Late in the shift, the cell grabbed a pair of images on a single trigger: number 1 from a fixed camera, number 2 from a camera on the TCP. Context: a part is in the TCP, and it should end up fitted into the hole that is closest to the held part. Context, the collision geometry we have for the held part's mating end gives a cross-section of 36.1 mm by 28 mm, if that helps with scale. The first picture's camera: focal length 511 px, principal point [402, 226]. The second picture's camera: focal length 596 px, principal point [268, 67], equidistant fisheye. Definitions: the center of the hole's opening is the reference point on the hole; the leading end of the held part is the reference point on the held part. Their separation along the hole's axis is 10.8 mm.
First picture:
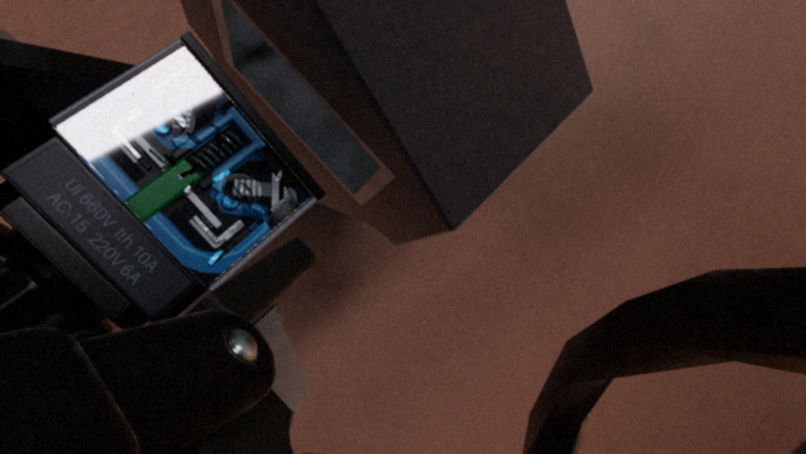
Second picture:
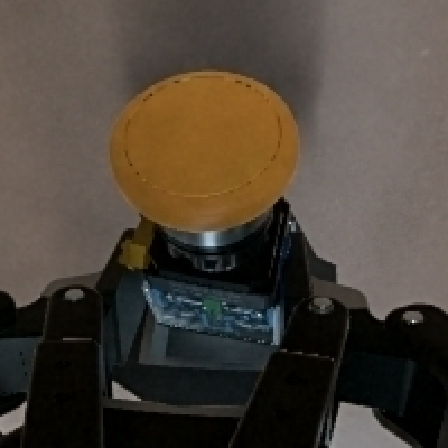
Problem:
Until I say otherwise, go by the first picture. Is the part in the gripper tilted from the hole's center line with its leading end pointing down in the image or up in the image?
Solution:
down

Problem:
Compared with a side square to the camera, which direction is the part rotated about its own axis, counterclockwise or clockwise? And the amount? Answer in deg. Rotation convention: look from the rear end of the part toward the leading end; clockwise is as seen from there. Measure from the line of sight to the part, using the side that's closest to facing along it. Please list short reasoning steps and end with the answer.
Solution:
Across its leading end, its midline runs from [185, 60] to [306, 202]
Square to the camera, that would run from [185, 57] to [304, 203]
So it's rolled about 5° counterclockwise
=> counterclockwise, 5°

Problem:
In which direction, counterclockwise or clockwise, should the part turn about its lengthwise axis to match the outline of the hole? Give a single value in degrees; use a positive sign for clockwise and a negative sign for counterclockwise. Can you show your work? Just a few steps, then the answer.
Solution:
Across its leading end, its midline runs from [185, 60] to [306, 202]
Matched to the hole, that would run from [185, 66] to [309, 200]
So it's rolled about 9° clockwise
=> -9

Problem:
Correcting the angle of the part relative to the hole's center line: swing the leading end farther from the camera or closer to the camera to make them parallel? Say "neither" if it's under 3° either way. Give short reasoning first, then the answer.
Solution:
If it were straight, the part would be seen about 82° from end-on
It's seen about 74° from end-on
Its rear end leans 82 - 74 = 8° closer to the camera, so its leading end points farther from the camera
=> closer

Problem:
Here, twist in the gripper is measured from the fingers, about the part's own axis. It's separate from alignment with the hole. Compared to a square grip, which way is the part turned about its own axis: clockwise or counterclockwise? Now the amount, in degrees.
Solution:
clockwise, 10°

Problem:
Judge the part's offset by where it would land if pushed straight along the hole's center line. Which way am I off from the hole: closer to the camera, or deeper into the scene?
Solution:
Deeper into the scene.

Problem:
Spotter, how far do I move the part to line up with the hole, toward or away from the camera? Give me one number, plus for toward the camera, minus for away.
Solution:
+1.8 mm
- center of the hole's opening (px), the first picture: [297, 110]
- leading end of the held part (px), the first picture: [248, 134]
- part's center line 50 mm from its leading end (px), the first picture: [14, 310]
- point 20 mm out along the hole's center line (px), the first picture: [222, 173]
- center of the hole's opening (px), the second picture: [220, 316]
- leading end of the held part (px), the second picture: [227, 295]
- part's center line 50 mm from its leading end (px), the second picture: [213, 206]
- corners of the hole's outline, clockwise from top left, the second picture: [164, 272], [286, 276], [285, 363], [149, 357]
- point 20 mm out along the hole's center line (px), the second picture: [215, 281]
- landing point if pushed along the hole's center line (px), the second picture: [229, 313]
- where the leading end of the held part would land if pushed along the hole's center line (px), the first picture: [288, 101]
